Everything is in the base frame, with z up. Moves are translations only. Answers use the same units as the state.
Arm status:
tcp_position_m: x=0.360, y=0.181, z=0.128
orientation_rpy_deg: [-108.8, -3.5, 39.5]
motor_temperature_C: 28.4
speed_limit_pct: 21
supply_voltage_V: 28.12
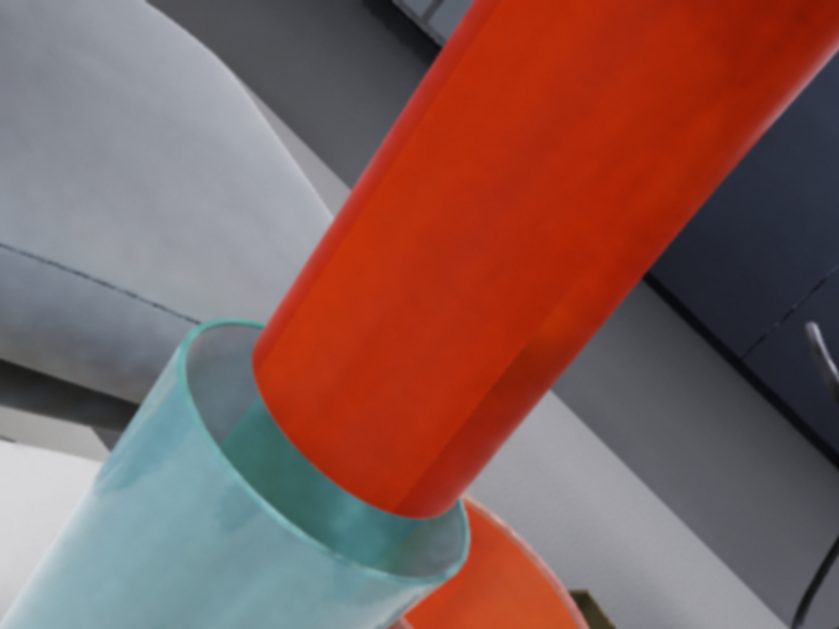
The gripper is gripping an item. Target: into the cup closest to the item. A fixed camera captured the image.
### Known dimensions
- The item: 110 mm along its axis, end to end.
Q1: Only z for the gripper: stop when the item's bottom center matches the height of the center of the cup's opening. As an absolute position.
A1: x=0.360, y=0.181, z=0.125
